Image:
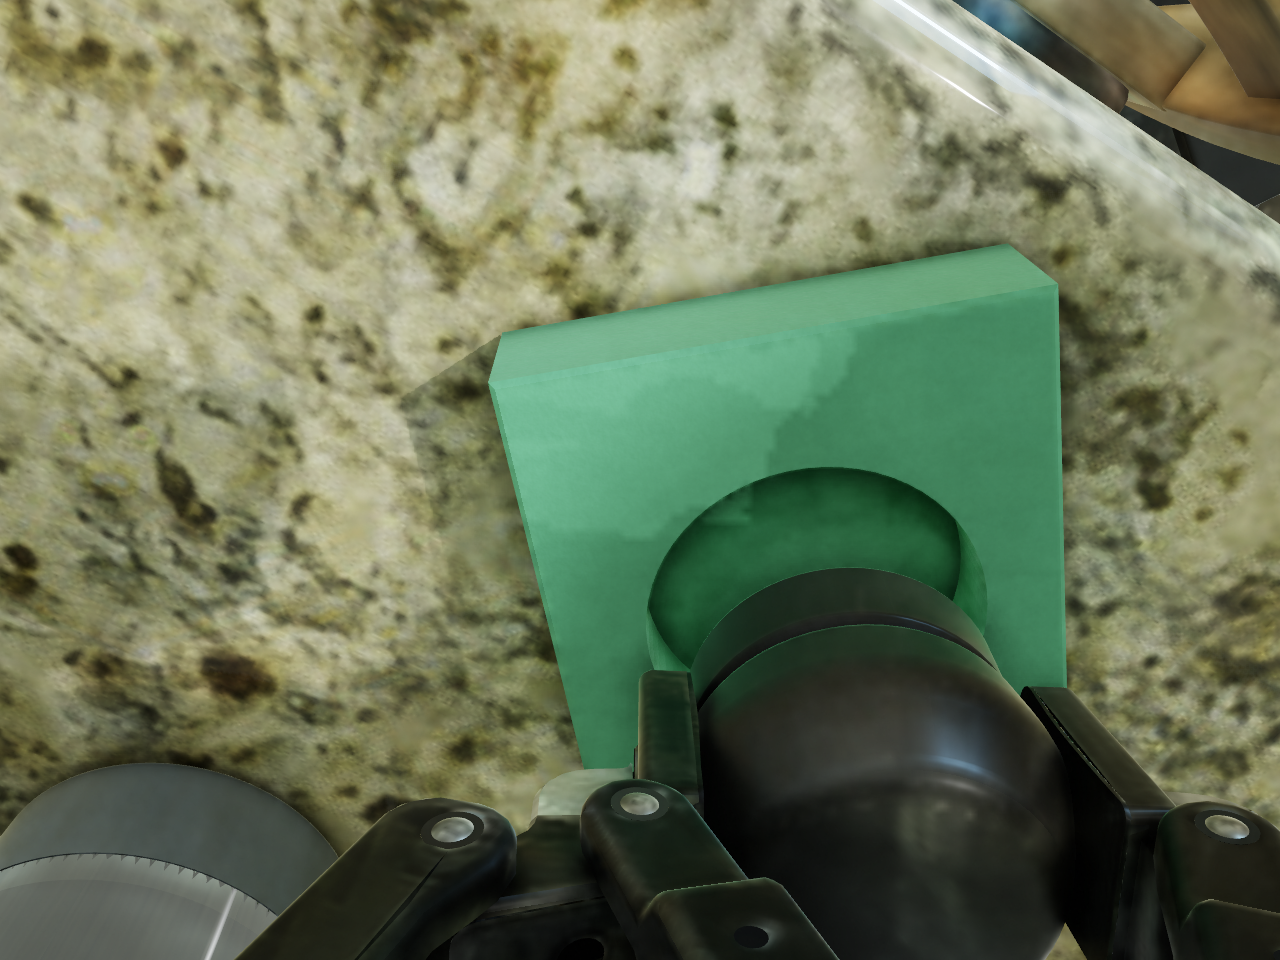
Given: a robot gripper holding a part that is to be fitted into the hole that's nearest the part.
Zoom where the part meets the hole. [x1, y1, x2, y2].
[420, 190, 1190, 960]
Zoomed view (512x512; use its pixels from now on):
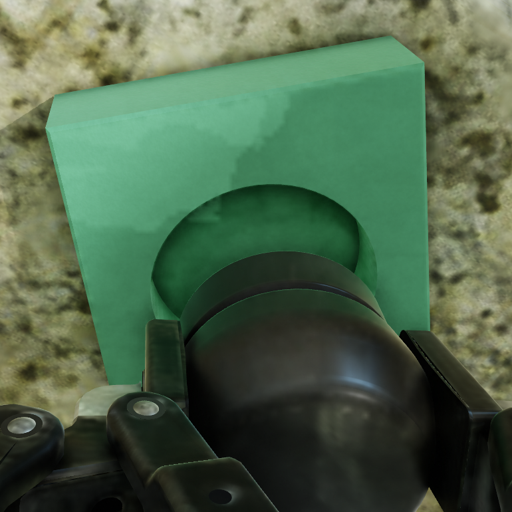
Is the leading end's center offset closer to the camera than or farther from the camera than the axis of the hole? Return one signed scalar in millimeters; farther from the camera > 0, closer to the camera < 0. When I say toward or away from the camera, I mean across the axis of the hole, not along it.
8
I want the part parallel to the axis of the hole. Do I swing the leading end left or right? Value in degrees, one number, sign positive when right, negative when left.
-2
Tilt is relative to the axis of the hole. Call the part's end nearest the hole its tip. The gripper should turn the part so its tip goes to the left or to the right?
So the tip goes to the left.
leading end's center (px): (278,339)
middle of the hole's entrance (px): (263,288)
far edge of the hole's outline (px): (289,375)
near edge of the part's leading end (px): (253,253)
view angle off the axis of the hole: 34°
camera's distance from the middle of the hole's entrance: 18.4 cm
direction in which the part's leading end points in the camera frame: [0.01, -0.43, 0.90]
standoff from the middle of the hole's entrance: 9 mm
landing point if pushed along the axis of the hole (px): (272,316)
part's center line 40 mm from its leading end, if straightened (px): (316,472)
